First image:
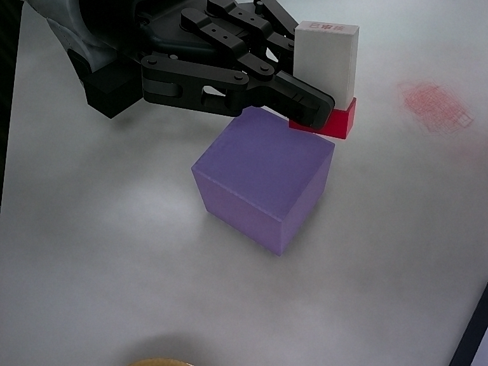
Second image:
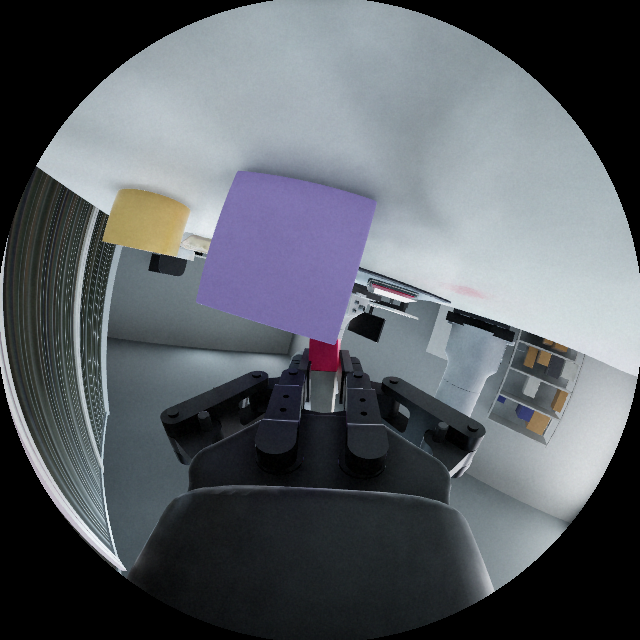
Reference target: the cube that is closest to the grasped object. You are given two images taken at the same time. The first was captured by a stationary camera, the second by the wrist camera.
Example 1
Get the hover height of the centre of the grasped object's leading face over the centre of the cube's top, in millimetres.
9.3 mm
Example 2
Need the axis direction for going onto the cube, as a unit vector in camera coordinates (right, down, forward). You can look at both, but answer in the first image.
[0.07, 0.49, 0.87]
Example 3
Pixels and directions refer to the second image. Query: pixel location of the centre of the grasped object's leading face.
(326, 338)
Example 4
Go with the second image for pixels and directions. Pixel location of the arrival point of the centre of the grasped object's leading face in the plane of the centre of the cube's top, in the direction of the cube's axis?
(330, 325)
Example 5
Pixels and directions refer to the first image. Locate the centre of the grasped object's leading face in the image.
(320, 126)
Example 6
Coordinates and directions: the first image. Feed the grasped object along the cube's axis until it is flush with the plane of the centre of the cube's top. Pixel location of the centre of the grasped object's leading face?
(319, 134)
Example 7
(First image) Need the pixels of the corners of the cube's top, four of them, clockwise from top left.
(248, 100), (336, 143), (281, 222), (189, 168)
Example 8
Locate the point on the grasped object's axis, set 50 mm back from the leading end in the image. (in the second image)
(323, 409)
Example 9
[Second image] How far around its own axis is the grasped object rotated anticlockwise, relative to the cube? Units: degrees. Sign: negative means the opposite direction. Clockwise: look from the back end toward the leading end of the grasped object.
8.9
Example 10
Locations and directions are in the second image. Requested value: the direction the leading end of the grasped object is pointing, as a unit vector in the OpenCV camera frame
[0.04, -1.00, 0.07]
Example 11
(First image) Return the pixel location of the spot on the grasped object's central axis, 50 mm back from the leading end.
(325, 50)
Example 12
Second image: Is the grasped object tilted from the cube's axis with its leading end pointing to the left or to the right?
left
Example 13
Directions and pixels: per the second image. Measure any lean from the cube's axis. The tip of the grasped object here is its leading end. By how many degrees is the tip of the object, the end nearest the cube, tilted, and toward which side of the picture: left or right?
13.6° to the left
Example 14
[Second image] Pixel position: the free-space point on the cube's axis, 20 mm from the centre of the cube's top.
(267, 347)
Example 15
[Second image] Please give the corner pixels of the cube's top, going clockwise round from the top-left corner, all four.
(194, 302), (244, 297), (329, 322), (335, 346)
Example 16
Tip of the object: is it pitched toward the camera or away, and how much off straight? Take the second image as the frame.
Away, 11.9°
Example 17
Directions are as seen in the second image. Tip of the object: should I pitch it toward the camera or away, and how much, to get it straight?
Toward, 11.9°
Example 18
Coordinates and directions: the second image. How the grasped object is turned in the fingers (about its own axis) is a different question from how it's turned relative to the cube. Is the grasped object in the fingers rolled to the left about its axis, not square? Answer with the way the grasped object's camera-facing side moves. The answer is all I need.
yes
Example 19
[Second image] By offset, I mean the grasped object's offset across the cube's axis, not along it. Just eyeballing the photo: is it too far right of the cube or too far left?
It's too far right.
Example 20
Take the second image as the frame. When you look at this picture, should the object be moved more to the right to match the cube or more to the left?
left
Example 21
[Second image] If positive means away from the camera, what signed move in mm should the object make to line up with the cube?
-21.1 mm
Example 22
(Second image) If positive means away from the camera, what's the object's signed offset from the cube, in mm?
+21.1 mm
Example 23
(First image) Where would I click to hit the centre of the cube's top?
(263, 155)
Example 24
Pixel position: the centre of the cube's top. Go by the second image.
(276, 314)
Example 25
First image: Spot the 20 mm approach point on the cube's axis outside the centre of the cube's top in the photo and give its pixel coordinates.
(262, 137)
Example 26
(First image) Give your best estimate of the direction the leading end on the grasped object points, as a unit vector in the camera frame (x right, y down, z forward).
[0.09, 0.73, 0.68]
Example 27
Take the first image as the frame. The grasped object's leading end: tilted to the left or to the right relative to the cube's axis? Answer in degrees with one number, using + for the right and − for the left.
3.1
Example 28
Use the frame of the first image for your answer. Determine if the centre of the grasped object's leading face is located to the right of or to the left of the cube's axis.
right
